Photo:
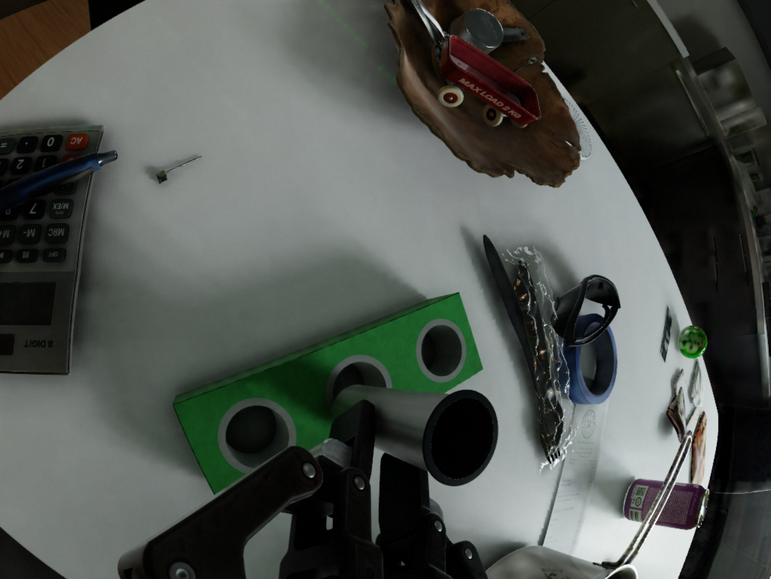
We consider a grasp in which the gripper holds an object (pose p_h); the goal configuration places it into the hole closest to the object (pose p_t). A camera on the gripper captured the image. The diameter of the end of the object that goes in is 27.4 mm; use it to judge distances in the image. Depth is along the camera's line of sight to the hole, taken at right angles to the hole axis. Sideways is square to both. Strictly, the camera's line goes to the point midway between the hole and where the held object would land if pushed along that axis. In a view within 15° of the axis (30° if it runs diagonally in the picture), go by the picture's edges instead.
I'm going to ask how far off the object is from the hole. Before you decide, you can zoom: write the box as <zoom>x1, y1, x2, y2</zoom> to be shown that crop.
<zoom>260, 240, 510, 490</zoom>
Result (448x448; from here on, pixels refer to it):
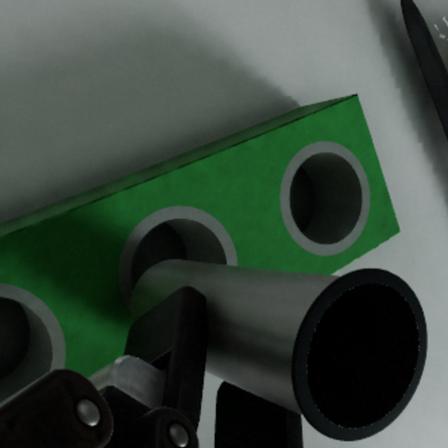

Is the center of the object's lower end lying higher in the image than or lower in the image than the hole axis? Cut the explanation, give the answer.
Lower

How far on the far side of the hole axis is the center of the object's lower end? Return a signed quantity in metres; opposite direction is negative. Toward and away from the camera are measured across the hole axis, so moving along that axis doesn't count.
-0.0028

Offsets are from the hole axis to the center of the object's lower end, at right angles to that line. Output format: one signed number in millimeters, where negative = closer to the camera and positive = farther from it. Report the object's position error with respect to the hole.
-2.8

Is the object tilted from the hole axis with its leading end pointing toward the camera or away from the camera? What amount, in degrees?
0°

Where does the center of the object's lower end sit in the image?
[172, 304]

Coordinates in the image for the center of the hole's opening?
[180, 271]

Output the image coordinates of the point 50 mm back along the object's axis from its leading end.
[270, 332]

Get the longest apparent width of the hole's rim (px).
105 px

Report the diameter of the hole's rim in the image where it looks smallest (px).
95 px

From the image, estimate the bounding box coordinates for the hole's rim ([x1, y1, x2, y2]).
[131, 218, 226, 323]

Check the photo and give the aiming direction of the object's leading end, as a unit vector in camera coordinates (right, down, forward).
[-0.50, 0.16, 0.85]

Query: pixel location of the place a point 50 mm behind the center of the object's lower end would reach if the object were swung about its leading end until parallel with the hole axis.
[269, 333]
